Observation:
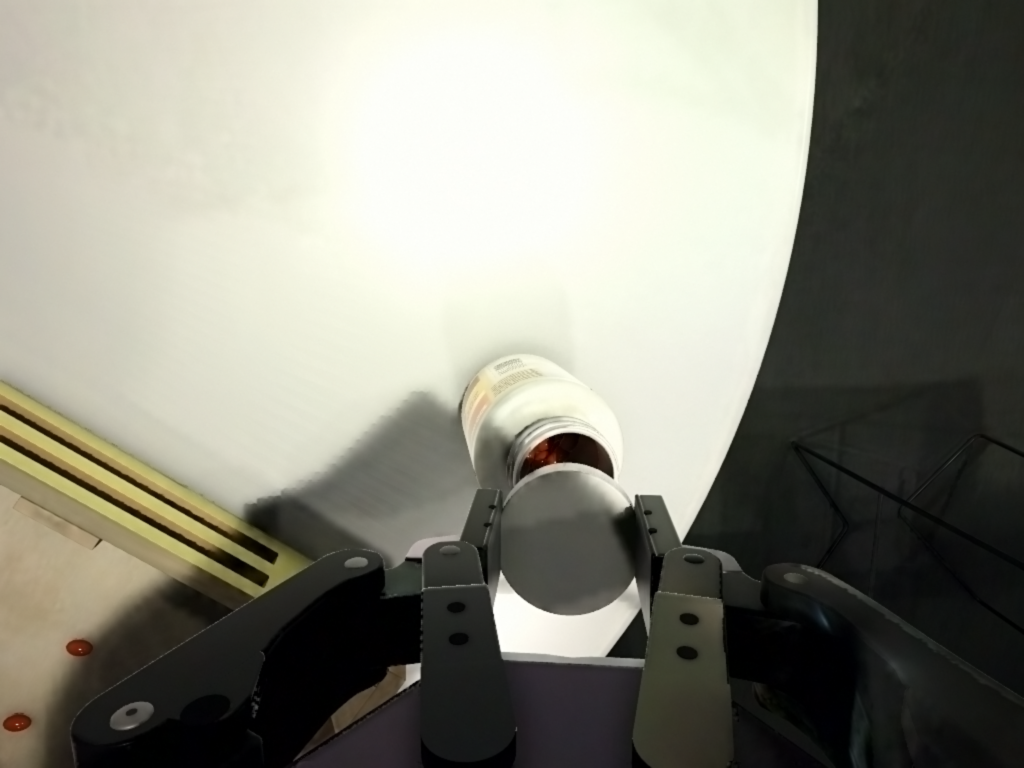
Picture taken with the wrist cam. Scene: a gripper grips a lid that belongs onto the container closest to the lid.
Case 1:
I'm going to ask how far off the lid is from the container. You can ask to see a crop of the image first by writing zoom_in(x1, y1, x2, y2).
zoom_in(420, 400, 680, 660)
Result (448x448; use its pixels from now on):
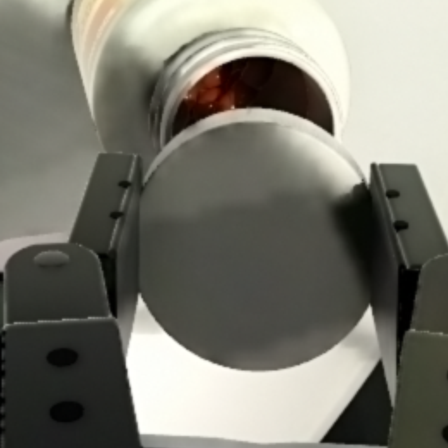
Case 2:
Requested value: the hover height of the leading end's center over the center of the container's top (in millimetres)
28.9 mm
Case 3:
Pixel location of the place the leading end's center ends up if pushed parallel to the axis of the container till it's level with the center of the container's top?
(218, 164)
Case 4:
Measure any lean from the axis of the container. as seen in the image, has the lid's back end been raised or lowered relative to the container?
it's been raised.
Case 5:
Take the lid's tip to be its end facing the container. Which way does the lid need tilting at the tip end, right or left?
Left
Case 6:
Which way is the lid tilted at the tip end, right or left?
Right
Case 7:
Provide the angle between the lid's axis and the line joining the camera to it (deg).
15°
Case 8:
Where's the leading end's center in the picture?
(254, 228)
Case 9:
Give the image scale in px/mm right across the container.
5.1
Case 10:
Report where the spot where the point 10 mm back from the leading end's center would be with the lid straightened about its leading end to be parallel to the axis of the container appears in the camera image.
(269, 254)
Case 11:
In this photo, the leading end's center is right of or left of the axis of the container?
left
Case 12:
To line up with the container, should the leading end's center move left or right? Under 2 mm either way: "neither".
right
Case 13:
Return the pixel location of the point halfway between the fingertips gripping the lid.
(254, 215)
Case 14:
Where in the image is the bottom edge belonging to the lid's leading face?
(252, 347)
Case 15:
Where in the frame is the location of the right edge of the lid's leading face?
(377, 227)
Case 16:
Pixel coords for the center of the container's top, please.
(254, 135)
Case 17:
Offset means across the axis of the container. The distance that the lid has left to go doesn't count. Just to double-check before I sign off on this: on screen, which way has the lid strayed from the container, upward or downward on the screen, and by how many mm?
Downward, 5.4 mm
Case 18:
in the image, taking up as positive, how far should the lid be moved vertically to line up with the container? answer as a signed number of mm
+5.4 mm
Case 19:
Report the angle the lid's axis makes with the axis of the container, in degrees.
16°
